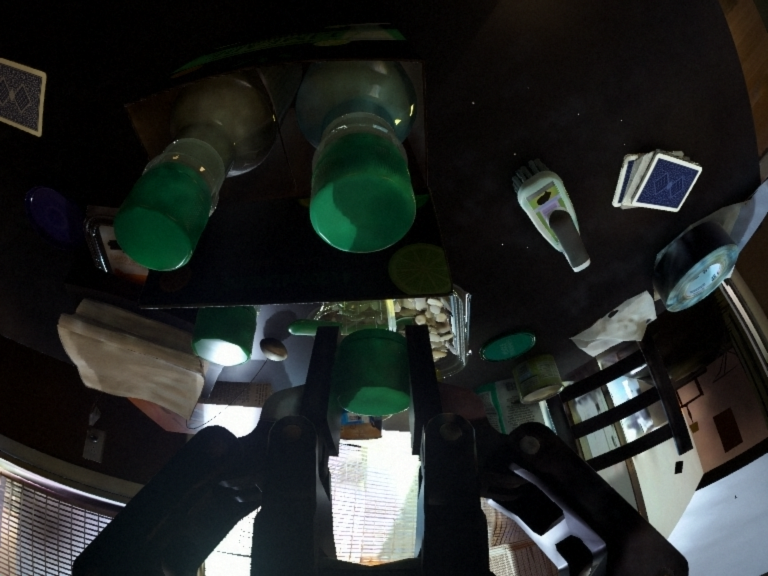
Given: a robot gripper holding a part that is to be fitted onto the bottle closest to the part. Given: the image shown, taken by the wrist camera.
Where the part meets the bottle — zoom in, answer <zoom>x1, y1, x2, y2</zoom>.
<zoom>270, 270, 420, 420</zoom>
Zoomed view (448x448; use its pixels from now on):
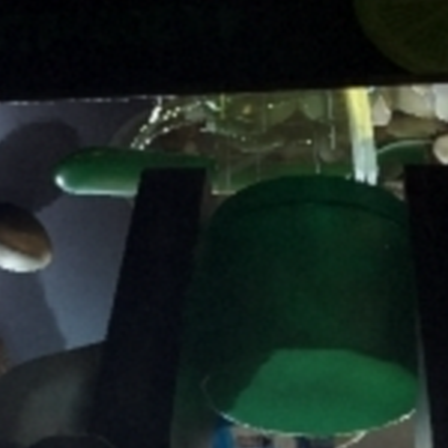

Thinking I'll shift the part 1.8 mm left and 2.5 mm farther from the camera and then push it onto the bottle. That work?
Not yet. Swing the part's rear end 5° right and 5° farther from the camera, pivoting on its leading end. Then make that move, and guide it straight on.
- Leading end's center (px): (315, 238)
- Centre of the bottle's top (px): (295, 190)
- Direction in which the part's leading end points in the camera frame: [0.00, -0.72, 0.70]

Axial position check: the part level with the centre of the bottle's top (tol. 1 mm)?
No
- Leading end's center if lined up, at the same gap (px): (300, 249)
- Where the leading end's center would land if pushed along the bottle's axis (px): (310, 178)
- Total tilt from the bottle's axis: 7°
